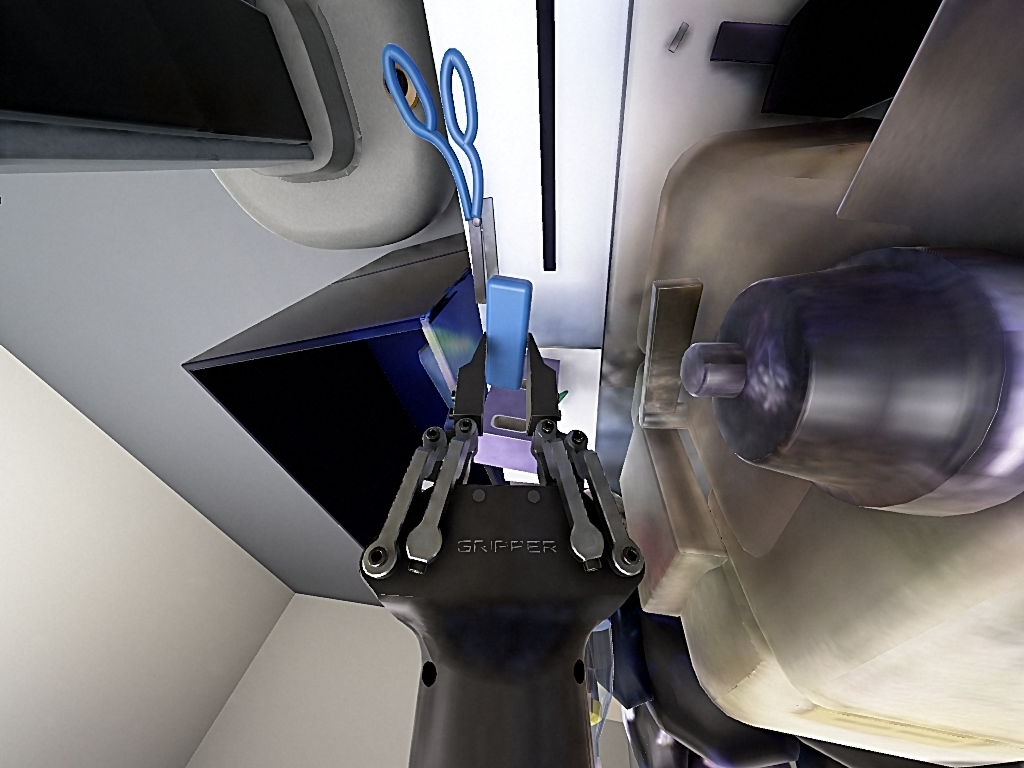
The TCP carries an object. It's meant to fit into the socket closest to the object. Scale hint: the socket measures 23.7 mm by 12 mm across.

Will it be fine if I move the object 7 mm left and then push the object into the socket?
Not yet. That move goes the wrong way. Twist the object 2 degrees counterclockwise, as seen from its rear end. Move the object 7 mm right. Then guide it straight in.
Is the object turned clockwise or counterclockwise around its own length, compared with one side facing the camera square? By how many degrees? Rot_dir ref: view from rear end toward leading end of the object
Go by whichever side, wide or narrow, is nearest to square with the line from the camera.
clockwise, 11 degrees
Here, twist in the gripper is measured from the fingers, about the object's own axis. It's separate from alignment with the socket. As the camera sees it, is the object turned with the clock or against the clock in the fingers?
with
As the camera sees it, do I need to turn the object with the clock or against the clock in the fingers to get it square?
against
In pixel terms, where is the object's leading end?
(504, 385)
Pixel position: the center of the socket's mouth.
(510, 423)
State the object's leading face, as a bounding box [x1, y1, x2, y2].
[487, 378, 521, 392]
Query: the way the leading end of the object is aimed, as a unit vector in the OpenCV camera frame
[-0.06, 0.78, 0.63]
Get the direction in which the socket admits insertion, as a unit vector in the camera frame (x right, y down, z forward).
[-0.08, 0.79, 0.60]
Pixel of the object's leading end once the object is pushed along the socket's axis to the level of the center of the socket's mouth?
(501, 422)
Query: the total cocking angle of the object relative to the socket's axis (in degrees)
2 degrees
